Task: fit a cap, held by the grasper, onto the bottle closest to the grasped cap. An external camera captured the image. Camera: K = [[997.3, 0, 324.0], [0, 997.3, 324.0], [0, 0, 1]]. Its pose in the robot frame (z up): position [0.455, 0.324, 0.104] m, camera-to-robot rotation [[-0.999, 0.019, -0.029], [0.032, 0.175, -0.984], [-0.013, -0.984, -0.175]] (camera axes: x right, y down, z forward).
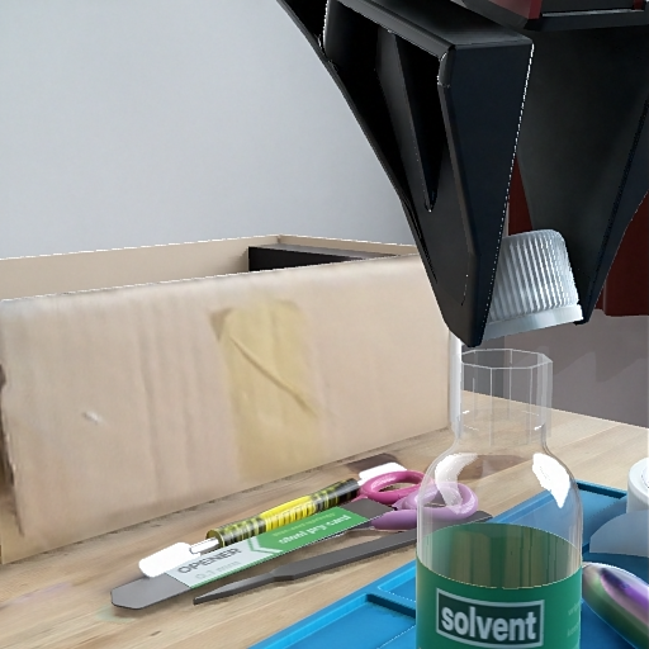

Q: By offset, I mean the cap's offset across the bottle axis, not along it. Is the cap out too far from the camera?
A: No
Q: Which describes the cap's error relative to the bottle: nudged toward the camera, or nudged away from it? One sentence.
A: It's nudged toward the camera.
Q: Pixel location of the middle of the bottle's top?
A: [501, 358]
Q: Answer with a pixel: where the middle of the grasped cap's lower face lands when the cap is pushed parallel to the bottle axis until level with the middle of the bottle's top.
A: [520, 361]
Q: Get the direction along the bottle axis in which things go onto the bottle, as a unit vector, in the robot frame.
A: [0.00, 0.00, -1.00]
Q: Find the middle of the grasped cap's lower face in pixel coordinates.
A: [521, 332]
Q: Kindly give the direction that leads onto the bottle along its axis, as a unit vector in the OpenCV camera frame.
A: [0.01, 0.98, 0.18]
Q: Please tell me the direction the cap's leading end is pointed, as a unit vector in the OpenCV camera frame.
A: [0.21, 0.98, -0.05]
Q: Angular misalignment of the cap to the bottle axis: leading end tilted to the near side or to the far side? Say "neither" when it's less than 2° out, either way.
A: Near side
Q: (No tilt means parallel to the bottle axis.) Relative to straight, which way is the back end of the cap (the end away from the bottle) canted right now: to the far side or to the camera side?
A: Far side
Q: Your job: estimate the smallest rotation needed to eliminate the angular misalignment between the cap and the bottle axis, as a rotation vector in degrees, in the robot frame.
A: [-13, -11, 0]
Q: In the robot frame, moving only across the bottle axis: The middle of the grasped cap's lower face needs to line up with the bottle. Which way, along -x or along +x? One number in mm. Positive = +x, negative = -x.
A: +4.1
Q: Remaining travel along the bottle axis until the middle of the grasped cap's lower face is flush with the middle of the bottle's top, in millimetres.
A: 7.8 mm
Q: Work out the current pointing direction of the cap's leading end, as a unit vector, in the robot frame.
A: [-0.19, 0.23, -0.95]
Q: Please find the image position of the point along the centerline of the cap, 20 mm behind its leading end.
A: [504, 257]
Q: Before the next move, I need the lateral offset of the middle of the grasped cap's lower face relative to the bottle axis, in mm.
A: 6.1 mm
